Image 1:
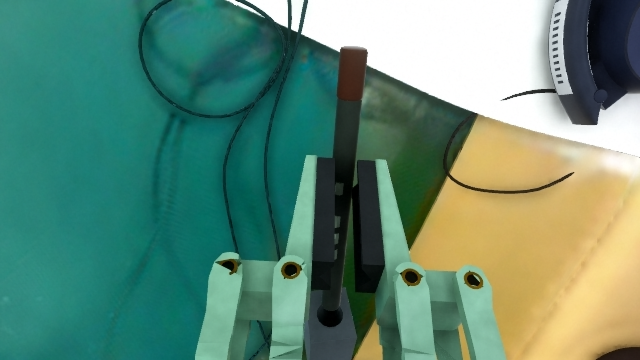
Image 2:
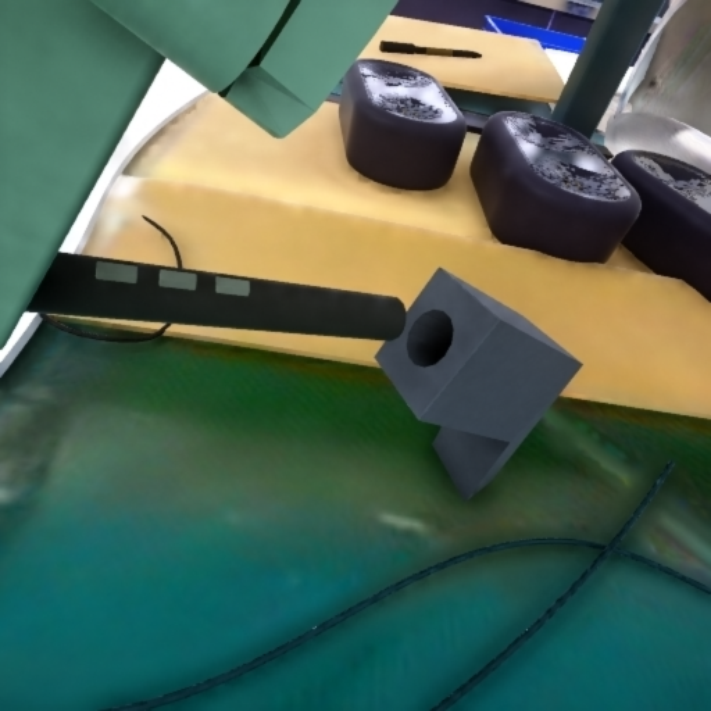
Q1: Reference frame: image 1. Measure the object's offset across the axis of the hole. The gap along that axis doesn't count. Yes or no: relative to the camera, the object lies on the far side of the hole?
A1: No
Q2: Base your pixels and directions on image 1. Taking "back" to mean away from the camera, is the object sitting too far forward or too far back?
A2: too far forward
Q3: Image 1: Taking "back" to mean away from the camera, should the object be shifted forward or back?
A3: back
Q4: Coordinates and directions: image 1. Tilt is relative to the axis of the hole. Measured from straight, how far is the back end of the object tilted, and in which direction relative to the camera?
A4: 16°, away from the camera
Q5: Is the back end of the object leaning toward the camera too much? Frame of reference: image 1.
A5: No
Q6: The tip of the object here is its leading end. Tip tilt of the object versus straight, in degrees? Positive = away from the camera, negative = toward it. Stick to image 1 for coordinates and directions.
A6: -16°
